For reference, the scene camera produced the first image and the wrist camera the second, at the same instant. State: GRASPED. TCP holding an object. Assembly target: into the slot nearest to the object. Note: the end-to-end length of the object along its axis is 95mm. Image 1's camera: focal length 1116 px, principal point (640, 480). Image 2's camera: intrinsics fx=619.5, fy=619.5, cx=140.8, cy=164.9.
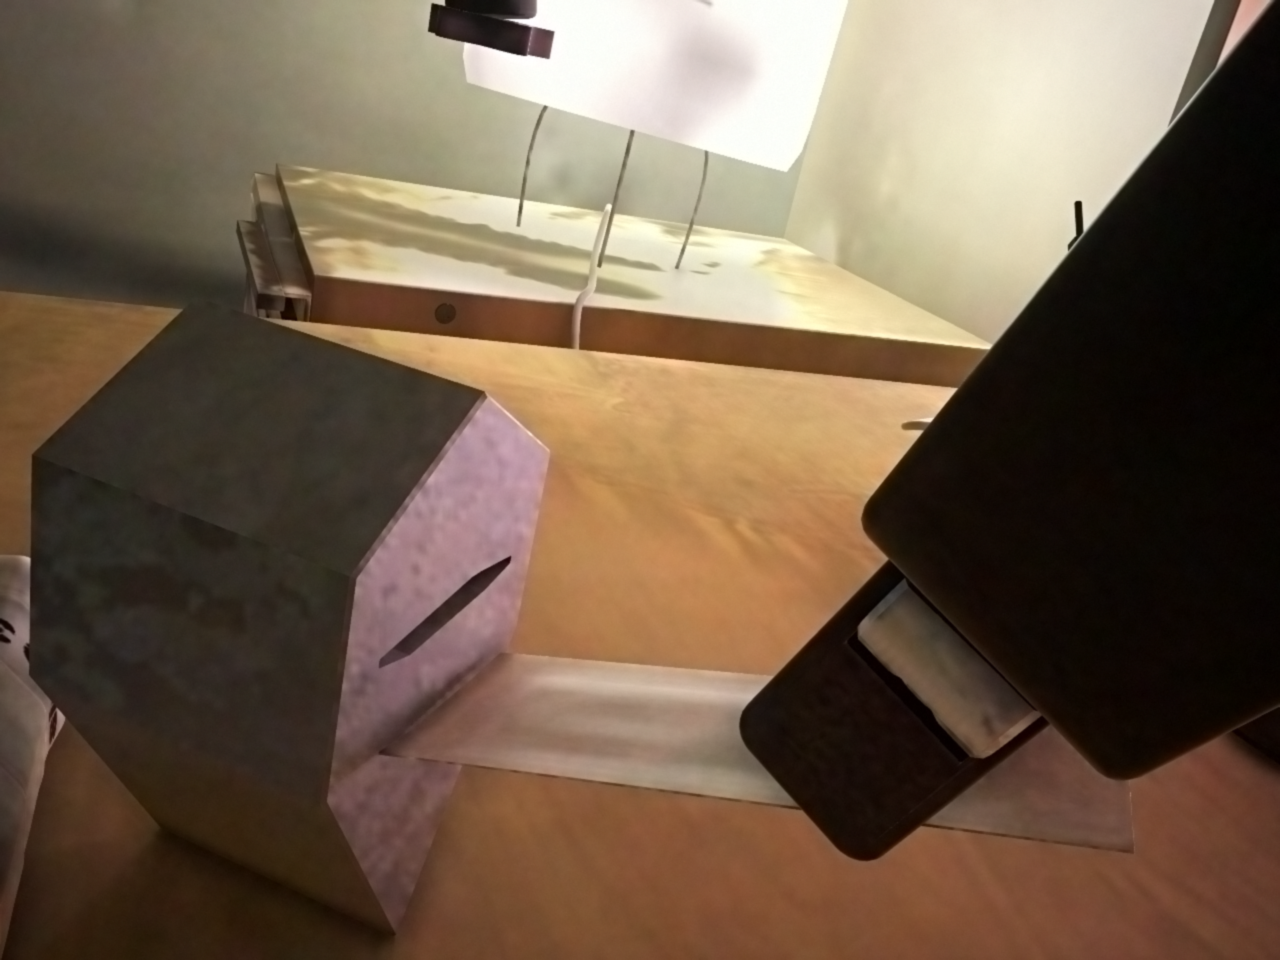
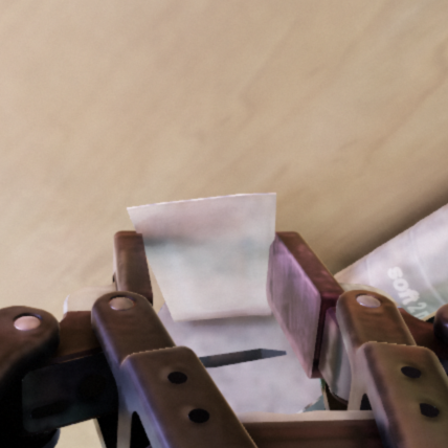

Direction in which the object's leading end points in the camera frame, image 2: [0.17, 0.50, 0.85]
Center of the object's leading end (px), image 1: (445, 700)
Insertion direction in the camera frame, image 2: [0.20, 0.74, 0.64]
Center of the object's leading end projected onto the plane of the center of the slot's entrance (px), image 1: (438, 697)
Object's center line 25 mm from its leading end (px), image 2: (218, 295)
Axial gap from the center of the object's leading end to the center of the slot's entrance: 1 mm

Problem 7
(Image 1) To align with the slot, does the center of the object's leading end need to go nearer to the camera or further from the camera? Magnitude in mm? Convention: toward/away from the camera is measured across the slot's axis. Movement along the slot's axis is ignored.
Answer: Nearer, 10 mm

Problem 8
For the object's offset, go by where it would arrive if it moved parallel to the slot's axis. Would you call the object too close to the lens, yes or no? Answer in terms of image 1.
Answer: No
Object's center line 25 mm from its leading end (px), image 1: (595, 716)
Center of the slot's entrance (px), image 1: (452, 606)

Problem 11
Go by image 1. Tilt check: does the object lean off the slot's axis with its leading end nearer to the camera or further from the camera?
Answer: Further

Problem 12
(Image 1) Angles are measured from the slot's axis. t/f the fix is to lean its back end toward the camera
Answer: false
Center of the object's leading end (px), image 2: (222, 317)
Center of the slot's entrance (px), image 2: (229, 359)
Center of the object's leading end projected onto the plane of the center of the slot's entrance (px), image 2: (222, 319)

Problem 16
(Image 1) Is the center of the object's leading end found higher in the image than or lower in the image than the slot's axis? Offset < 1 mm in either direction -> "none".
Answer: Lower

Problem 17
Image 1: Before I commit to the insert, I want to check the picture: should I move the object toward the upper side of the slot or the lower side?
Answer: Move it toward the upper side in the picture.
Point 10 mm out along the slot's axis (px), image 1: (512, 629)
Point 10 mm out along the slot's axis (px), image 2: (226, 343)
